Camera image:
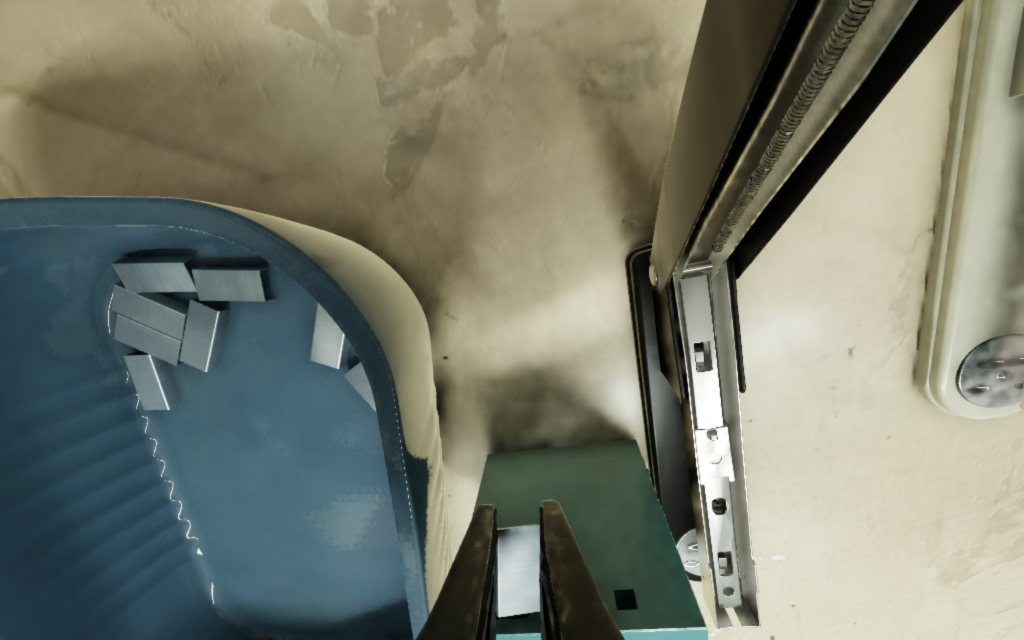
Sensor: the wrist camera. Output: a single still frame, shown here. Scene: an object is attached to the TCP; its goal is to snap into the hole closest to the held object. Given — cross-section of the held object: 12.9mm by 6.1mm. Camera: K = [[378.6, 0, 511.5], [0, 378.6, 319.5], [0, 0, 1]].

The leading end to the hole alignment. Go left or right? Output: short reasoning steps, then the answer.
Leading end at [519, 602], hole at [503, 605]
Gap along the axis ≈ 3.1 mm
Pushed straight in, it lands at [521, 611]
Its miss has a component of 16.1 px right
Scale that way ≈ 3.8 px/mm
Offset = 16.1 / 3.8 = 4.2 mm
Answer: Left
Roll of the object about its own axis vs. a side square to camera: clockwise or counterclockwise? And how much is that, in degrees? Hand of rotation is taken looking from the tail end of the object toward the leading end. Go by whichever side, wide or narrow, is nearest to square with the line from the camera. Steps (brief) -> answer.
Across its leading end, its midline runs from [495, 606] to [543, 599]
Square to the camera, that would run from [495, 602] to [544, 602]
So it's rolled about 9° counterclockwise
Answer: 9° counterclockwise
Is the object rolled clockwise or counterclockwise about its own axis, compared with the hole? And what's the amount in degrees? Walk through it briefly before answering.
Across its leading end, its midline runs from [495, 606] to [543, 599]
Matched to the hole, that would run from [495, 600] to [544, 604]
So it's rolled about 14° counterclockwise
Answer: 14° counterclockwise
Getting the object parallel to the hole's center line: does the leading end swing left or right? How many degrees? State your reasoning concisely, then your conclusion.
Leading end at [519, 602]
20 mm back along its center line: [519, 539]
If it were straight, that would be at [505, 542]
The difference has a component of 14.4 px right
At about 4.04 px/mm, that's 14.4 / 4.04 = 3.6 mm
Its tail end leans asin(3.6 / 20) = 10° that way, so its leading end points left
Answer: 10° right
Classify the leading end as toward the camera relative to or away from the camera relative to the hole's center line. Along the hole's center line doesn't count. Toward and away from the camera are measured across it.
Toward
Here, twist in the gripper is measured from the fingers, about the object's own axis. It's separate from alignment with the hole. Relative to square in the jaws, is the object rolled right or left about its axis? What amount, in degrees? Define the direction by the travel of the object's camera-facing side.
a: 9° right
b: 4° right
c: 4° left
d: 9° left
a
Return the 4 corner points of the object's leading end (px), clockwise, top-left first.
[494, 595], [541, 588], [546, 610], [496, 617]
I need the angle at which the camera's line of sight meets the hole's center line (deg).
39
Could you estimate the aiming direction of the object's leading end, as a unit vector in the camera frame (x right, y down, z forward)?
[0.01, 0.97, 0.24]
